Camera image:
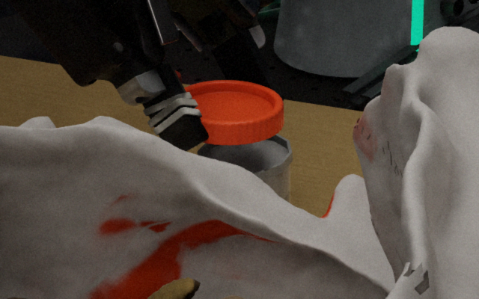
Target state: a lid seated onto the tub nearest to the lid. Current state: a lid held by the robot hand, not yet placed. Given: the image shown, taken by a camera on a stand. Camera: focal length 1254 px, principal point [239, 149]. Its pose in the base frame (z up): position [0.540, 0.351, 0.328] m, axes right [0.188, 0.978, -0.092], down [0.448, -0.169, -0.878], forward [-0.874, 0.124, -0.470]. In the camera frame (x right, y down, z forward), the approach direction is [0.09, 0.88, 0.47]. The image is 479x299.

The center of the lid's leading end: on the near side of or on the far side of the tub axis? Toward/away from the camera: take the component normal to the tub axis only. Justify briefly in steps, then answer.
Bottom at [227, 121], tub at [244, 151]
Gap along the axis ≈ 23.4 mm
Pushed straight on, it lands at [232, 166]
Its miss has a component of 13.1 px to the near side
Scale that way ≈ 1.02 px/mm
Offset = 13.1 / 1.02 = 12.8 mm
=> Near side
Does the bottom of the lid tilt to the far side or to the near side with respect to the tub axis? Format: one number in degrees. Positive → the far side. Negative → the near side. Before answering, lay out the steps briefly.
If it were straight, the lid would be seen about 63° from end-on
It's seen about 66° from end-on
Its top leans 66 - 63 = 3° to the far side, so its bottom points to the near side
=> -3
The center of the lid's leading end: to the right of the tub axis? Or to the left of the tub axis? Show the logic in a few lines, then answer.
Bottom at [227, 121], tub at [244, 151]
Gap along the axis ≈ 23.4 mm
Pushed straight on, it lands at [232, 166]
Its miss has a component of 13.5 px left
Scale that way ≈ 2.14 px/mm
Offset = 13.5 / 2.14 = 6.3 mm
=> Left
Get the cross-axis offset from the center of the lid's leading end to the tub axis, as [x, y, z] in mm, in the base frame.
[-11.9, 8.0, 0.0]
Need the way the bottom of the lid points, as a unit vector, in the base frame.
[0.02, -0.12, -0.99]
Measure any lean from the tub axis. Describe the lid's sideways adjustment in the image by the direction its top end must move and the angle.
Left, 6°
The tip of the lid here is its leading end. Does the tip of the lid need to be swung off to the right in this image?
Yes.
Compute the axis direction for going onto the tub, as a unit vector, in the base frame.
[0.00, 0.00, -1.00]
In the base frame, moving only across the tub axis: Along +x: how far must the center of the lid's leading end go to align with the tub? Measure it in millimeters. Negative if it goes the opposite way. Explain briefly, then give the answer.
Move right ≈ 6.3 mm, along [0.14, 0.99, 0.00]
Move to the far side ≈ 12.9 mm, along [-0.99, 0.14, 0.00]
x: 6.3 × 0.14 + 12.9 × -0.99 = -11.9 mm
=> -11.9
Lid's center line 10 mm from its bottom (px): [227, 101]
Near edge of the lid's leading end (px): [229, 145]
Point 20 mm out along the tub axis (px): [240, 113]
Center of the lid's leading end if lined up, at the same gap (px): [239, 107]
